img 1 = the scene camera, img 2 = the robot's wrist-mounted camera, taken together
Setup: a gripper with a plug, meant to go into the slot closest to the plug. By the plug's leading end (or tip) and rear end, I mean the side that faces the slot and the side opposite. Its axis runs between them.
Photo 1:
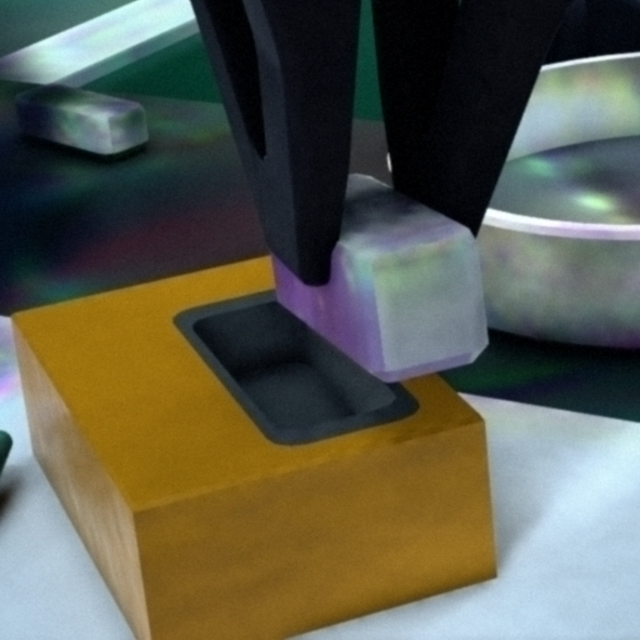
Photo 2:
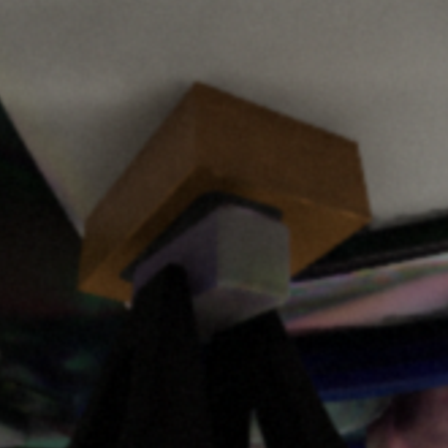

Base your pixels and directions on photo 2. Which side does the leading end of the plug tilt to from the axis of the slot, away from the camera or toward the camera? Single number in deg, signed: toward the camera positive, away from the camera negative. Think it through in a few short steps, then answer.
If it were straight, the plug would be seen about 61° from end-on
It's seen about 66° from end-on
Its rear end leans 66 - 61 = 5° away from the camera, so its leading end points toward the camera
Answer: 5
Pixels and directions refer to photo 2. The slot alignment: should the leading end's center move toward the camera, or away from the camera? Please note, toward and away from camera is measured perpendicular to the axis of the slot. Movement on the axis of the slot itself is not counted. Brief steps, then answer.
Photo 2: leading end at x=205, y=243, slot at x=194, y=249
Photo 1: leading end at x=379, y=335, slot at x=289, y=359
Let g be the gap along the axis, d the offset away from photo 2's camera, and s the offset to the right in photo 2
s ≈ 2.3 mm
In photo 2 it looks -1.2 mm out along the axis: 0.88 g + 0.48 d = -1.2
In photo 1 it looks 11.1 mm across the axis (right is positive): -0.71 d - 0.71 s = 11.1
Solving: g = 8.4 mm, d = -17.9 mm
Answer: away
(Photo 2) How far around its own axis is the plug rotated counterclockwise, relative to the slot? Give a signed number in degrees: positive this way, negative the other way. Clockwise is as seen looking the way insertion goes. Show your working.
Across its leading end, its midline runs from x=172, y=234 to x=236, y=251
Matched to the slot, that would run from x=172, y=234 to x=236, y=251
So it's rolled about 0°
Answer: 0
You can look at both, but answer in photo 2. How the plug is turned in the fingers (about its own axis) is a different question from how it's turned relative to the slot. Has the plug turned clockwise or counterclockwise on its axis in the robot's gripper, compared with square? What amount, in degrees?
clockwise, 1°
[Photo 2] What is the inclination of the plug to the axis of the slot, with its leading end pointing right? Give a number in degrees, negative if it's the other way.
3
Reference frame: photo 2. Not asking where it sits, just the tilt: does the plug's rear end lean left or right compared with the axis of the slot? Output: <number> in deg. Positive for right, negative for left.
-3
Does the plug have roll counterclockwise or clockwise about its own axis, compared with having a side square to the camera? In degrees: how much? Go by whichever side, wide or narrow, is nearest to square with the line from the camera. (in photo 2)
clockwise, 28°
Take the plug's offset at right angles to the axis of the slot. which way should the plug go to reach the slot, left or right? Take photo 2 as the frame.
left
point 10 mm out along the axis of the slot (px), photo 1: x=280, y=288
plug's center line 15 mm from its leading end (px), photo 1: x=363, y=215
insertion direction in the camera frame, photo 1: [0.08, 0.93, 0.36]
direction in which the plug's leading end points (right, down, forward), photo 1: [0.12, 0.96, 0.26]
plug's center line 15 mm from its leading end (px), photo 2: x=201, y=316
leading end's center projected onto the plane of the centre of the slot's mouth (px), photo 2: x=205, y=207
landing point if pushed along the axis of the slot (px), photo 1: x=385, y=397
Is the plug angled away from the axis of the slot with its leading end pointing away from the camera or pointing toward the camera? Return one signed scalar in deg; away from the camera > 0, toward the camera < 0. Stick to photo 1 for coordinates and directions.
-6
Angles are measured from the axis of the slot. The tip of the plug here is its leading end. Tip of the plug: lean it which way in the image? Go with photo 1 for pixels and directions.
Left
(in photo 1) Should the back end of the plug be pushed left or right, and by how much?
Right, 2°
